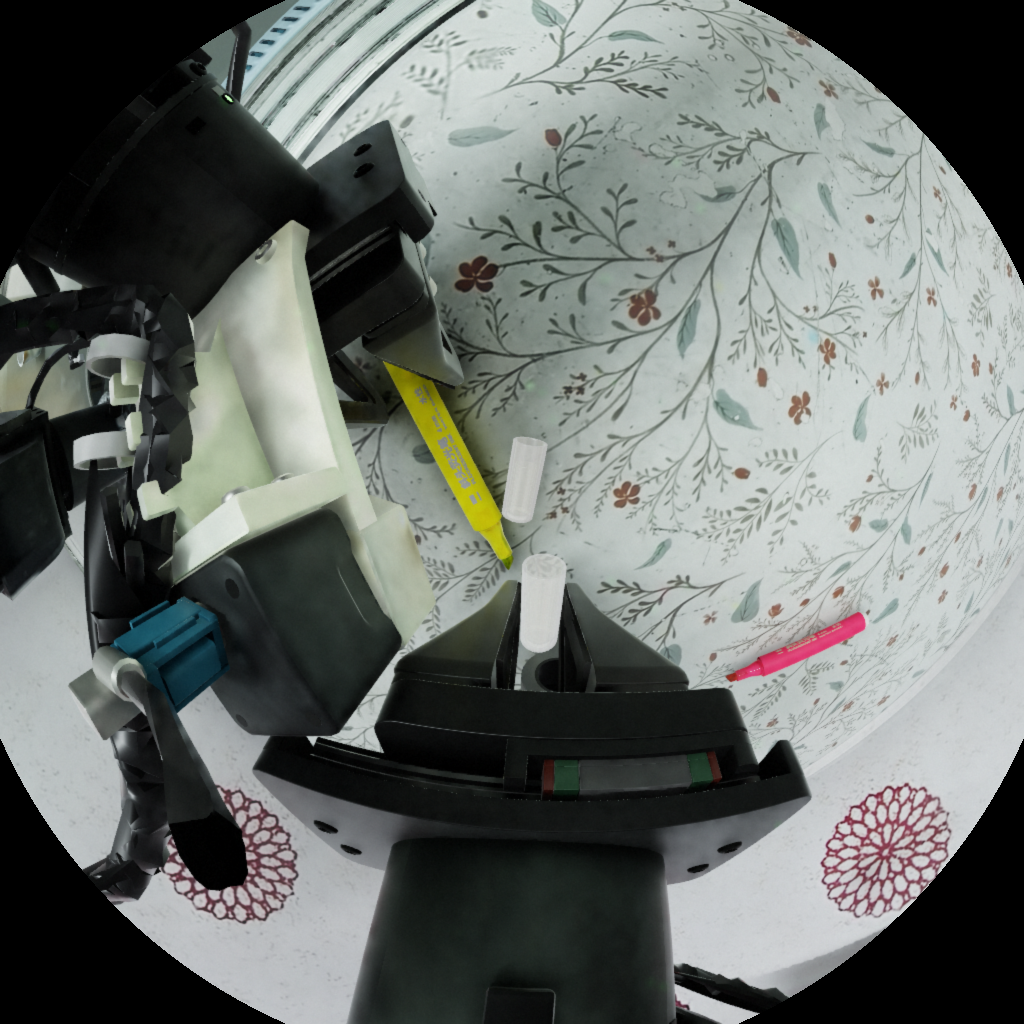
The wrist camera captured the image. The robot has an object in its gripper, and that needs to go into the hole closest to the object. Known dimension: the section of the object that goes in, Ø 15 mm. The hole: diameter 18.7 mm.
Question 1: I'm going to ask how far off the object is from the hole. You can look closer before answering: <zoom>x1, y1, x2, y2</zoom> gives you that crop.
<zoom>400, 530, 620, 750</zoom>
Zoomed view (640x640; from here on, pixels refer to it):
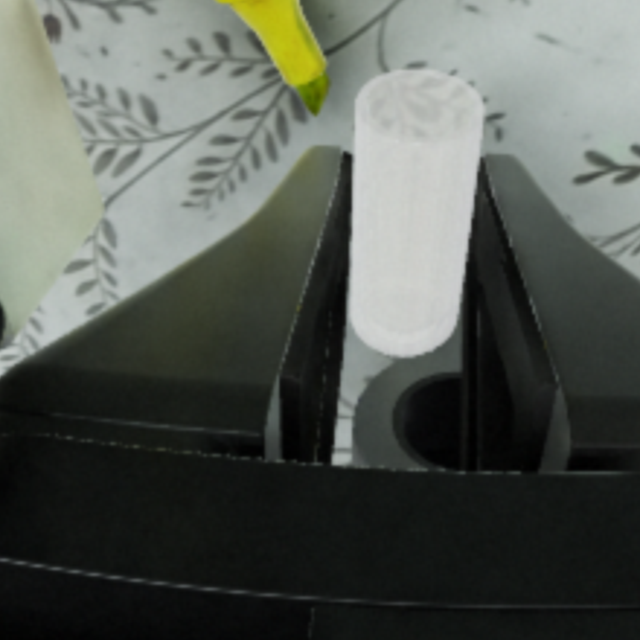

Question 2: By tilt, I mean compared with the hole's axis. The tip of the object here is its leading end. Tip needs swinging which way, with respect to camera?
Toward the camera.

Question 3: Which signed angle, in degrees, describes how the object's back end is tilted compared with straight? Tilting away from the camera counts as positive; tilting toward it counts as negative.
-3°

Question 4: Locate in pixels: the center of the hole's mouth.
[463, 422]

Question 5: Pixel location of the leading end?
[403, 317]

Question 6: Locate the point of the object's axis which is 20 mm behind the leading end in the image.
[412, 209]

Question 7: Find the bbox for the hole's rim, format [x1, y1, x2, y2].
[401, 378, 526, 470]

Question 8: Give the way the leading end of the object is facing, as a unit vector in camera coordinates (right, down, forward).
[-0.01, 0.88, 0.47]

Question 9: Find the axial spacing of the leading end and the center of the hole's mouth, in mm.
20.9

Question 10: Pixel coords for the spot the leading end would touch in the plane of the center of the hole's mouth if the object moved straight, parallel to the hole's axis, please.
[394, 417]

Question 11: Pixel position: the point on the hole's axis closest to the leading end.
[478, 323]

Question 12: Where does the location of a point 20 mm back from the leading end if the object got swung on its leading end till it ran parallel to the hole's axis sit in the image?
[411, 204]
